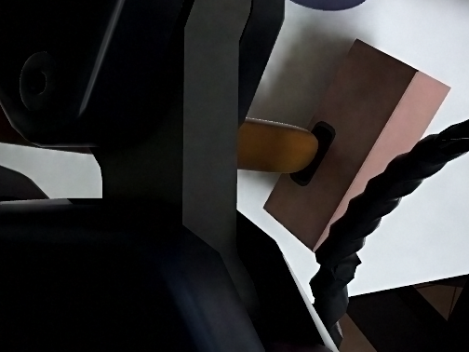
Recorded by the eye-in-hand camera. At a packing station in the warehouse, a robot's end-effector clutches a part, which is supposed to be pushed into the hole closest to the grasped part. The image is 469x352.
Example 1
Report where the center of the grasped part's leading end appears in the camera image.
(311, 153)

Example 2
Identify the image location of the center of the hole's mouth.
(312, 153)

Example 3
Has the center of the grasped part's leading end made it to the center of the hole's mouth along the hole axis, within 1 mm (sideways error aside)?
yes

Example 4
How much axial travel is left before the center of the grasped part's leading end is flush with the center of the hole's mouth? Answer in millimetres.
0.0 mm

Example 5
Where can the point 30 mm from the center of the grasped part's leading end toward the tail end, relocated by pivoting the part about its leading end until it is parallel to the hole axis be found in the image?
(257, 137)

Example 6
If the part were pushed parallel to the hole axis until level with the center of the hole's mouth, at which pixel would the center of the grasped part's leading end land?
(311, 153)

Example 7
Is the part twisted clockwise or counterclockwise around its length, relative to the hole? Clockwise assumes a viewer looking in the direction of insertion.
clockwise

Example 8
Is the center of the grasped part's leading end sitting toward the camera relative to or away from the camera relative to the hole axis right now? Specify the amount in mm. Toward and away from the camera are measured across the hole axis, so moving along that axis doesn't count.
away, 0.3 mm

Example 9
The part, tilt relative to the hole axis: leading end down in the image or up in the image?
up
